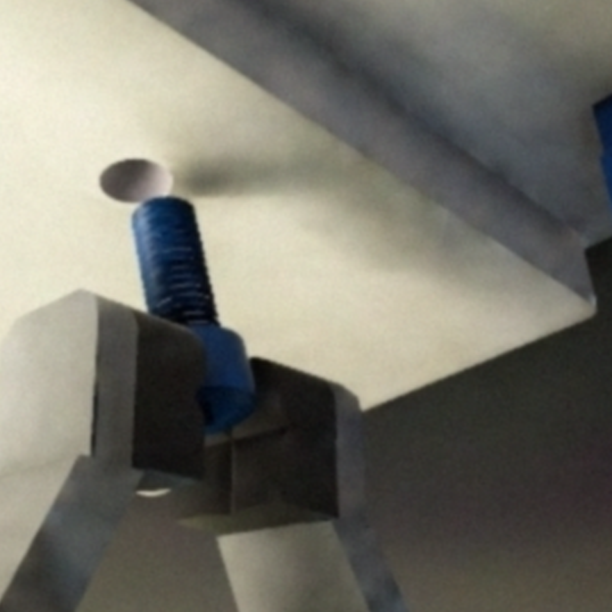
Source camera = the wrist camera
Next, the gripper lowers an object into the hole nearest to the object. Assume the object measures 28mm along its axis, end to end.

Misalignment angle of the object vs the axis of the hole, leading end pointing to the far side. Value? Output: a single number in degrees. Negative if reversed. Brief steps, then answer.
Leading end at (162, 214)
20 mm back along its center line: (190, 352)
If it were straight, that would be at (164, 356)
The difference has a component of 1.9 px to the near side
At about 4.15 px/mm, that's 1.9 / 4.15 = 0.5 mm
Its rear end leans asin(0.5 / 20) = 1° that way, so its leading end points to the far side
Answer: +1
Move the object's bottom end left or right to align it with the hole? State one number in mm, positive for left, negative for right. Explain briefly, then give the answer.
Leading end at (162, 214), hole at (135, 182)
Gap along the axis ≈ 5.2 mm
Pushed straight in, it lands at (162, 180)
Its miss has a component of 26.3 px right
Scale that way ≈ 7.91 px/mm
Offset = 26.3 / 7.91 = 3.3 mm
Answer: +3.3
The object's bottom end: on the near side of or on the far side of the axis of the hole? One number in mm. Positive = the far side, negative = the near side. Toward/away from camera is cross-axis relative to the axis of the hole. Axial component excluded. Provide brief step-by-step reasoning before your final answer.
Leading end at (162, 214), hole at (135, 182)
Gap along the axis ≈ 5.2 mm
Pushed straight in, it lands at (162, 180)
Its miss has a component of 2.1 px to the near side
Scale that way ≈ 4.89 px/mm
Offset = 2.1 / 4.89 = 0.4 mm
Answer: -0.4
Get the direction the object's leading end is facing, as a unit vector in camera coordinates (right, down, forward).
[-0.15, -0.85, 0.50]
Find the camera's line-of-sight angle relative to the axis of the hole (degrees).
52
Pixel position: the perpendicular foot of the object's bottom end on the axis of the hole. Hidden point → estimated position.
(135, 216)
